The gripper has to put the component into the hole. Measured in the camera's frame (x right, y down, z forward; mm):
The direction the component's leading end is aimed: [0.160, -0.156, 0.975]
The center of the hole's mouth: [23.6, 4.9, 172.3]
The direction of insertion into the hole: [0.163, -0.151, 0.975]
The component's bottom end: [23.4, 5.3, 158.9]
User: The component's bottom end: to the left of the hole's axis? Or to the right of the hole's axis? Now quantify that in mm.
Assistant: right, 2.0 mm
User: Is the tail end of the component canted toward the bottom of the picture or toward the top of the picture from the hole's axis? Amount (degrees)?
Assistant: 0 degrees
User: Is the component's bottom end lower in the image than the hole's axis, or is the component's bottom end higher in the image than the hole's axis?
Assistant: higher
